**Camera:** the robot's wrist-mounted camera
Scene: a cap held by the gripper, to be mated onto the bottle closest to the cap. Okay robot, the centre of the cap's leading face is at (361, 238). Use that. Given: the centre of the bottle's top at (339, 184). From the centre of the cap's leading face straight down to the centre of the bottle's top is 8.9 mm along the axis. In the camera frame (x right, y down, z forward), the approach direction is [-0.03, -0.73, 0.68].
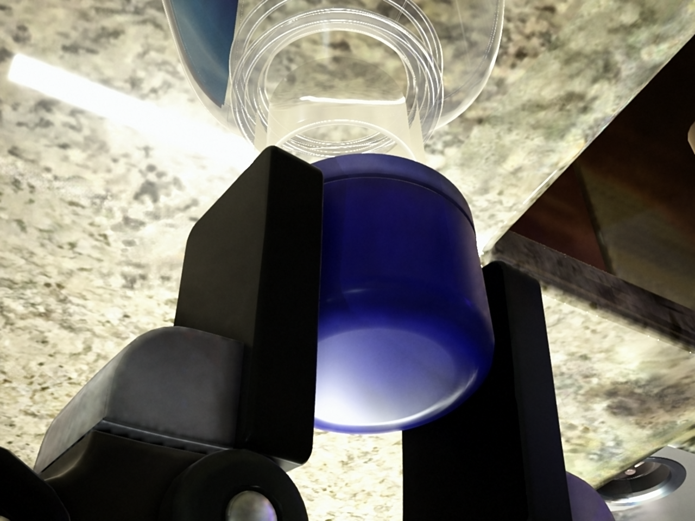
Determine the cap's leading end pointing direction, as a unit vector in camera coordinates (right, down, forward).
[-0.04, -0.74, 0.68]
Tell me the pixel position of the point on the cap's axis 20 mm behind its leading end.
(369, 356)
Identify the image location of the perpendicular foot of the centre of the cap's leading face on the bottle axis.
(340, 228)
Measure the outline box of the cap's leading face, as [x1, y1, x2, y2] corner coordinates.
[248, 151, 472, 308]
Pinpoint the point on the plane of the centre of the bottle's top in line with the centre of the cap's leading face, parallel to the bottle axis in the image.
(358, 194)
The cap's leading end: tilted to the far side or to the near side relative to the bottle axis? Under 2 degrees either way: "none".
none
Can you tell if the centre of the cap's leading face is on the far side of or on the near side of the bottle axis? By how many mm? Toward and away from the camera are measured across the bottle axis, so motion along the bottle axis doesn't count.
far side, 1.9 mm
